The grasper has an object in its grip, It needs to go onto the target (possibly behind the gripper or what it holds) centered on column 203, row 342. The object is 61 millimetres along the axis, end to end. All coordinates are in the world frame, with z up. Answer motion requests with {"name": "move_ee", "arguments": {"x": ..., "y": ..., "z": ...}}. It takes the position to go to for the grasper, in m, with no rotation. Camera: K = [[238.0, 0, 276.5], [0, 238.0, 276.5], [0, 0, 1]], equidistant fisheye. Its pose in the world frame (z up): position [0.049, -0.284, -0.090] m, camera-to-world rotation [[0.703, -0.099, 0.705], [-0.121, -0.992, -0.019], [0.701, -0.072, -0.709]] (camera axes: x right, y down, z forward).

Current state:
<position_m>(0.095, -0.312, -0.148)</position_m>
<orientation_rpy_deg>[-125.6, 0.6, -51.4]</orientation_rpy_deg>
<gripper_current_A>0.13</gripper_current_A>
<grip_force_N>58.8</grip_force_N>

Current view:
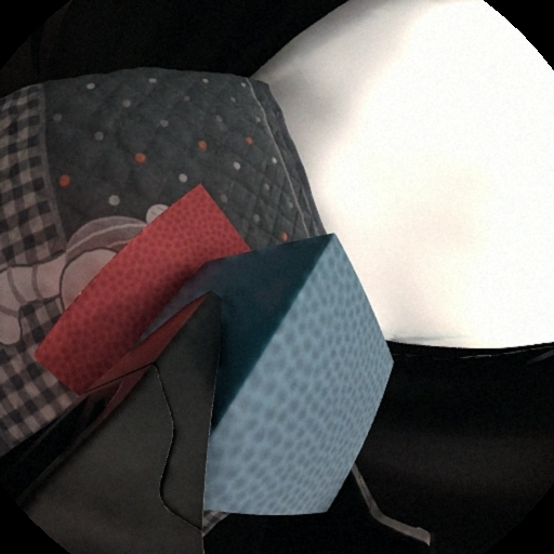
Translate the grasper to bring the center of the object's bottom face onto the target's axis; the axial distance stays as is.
{"name": "move_ee", "arguments": {"x": 0.095, "y": -0.304, "z": -0.148}}
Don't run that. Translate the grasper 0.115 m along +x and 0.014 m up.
{"name": "move_ee", "arguments": {"x": 0.210, "y": -0.312, "z": -0.134}}
